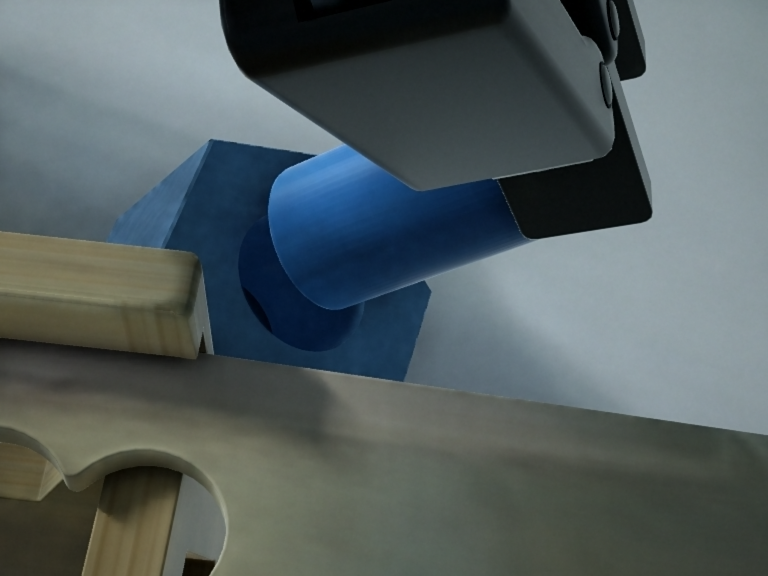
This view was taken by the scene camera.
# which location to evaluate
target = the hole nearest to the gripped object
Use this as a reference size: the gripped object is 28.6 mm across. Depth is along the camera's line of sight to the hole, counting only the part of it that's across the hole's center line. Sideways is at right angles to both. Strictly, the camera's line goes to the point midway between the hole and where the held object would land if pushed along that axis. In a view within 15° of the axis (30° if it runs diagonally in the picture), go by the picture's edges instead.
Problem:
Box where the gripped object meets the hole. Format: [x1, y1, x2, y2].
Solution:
[100, 50, 470, 420]
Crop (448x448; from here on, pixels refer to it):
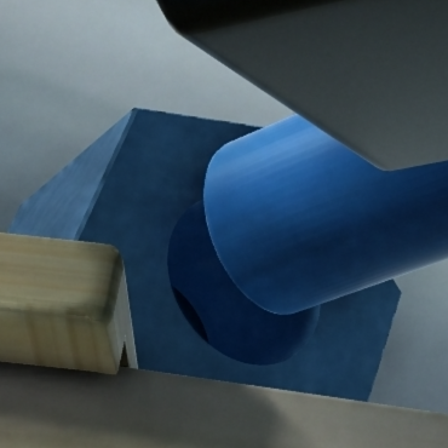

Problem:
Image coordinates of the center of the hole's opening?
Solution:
x=246, y=278

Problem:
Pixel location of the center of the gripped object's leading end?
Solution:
x=257, y=229

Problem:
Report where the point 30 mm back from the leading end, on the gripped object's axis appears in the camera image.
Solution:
x=417, y=167

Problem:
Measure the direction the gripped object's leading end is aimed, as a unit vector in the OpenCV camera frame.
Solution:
[-0.82, 0.29, 0.50]

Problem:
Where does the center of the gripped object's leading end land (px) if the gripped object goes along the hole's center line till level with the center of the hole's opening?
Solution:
x=229, y=248

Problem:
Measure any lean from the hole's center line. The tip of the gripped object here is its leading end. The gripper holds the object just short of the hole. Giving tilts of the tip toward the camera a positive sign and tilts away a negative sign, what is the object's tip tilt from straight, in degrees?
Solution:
+16°

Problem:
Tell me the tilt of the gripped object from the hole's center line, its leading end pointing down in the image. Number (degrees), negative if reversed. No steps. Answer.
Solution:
-10
